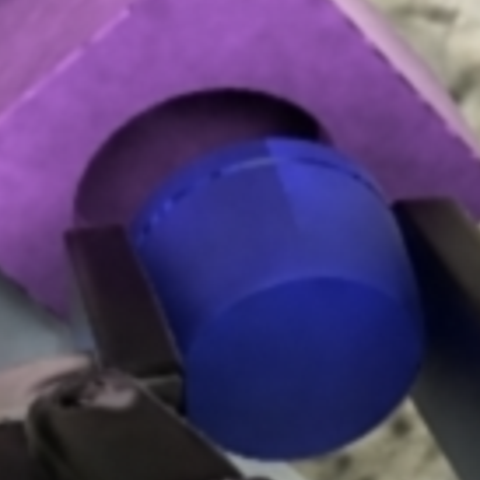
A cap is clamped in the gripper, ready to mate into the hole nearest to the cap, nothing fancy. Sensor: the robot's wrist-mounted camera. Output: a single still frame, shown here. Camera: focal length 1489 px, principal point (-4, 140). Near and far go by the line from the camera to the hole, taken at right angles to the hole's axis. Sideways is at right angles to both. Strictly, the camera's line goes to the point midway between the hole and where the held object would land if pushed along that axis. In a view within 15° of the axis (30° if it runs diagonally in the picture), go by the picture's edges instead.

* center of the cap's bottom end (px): (254, 249)
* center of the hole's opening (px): (209, 207)
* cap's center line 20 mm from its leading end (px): (297, 363)
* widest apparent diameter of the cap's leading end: 277 px
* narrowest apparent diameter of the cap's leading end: 212 px
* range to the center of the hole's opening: 17.8 cm
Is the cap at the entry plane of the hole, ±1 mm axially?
no
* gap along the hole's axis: 6.5 mm
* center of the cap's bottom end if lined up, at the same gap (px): (220, 239)
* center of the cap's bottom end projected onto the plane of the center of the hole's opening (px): (242, 217)
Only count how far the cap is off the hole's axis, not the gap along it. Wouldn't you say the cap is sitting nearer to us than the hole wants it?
No
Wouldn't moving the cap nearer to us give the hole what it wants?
Yes
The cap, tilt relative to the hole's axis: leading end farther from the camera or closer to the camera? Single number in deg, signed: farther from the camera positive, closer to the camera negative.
-0.5
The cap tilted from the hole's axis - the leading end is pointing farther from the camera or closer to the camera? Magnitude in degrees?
closer, 0.5°
